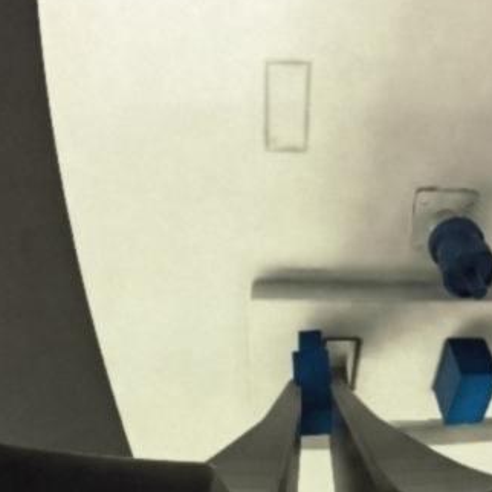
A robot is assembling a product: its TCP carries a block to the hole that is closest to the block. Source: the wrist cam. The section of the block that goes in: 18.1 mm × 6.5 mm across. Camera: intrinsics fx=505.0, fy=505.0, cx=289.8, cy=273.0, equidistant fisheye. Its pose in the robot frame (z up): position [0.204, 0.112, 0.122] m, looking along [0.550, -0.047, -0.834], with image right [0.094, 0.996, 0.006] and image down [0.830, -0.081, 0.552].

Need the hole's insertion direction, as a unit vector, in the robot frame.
[0.00, 0.00, -1.00]

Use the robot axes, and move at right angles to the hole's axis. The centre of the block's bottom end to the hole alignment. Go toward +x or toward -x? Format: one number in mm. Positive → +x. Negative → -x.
6

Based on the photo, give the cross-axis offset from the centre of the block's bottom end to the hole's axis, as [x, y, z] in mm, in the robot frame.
[6.4, 7.3, 0.0]

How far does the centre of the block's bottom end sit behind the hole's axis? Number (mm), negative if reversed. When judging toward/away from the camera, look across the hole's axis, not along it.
-6

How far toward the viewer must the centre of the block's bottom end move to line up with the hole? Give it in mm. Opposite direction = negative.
-6

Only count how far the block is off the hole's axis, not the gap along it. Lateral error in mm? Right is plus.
-7 mm

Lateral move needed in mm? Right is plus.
7 mm

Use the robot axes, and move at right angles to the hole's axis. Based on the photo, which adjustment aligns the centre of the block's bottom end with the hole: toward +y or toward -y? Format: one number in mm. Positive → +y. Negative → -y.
7

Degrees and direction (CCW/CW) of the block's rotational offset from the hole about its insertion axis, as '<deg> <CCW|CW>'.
8 CCW

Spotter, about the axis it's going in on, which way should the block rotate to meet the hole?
Clockwise

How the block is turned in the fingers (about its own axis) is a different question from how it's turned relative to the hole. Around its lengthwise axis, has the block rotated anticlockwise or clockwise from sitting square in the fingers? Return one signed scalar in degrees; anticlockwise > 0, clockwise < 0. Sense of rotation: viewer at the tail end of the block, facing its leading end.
6

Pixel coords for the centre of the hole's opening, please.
[338, 367]

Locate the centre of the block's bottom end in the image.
[312, 354]

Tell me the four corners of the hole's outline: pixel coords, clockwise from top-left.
[326, 341], [356, 341], [350, 390], [322, 390]

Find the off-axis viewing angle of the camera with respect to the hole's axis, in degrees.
44°

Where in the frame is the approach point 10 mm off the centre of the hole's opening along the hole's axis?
[341, 391]

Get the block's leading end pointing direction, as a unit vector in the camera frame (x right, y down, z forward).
[0.01, -0.54, 0.84]

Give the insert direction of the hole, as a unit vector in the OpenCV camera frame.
[-0.01, -0.55, 0.83]

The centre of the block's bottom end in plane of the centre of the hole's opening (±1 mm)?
yes

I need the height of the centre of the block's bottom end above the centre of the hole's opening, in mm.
0 mm

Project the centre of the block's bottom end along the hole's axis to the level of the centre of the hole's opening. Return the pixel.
[312, 353]
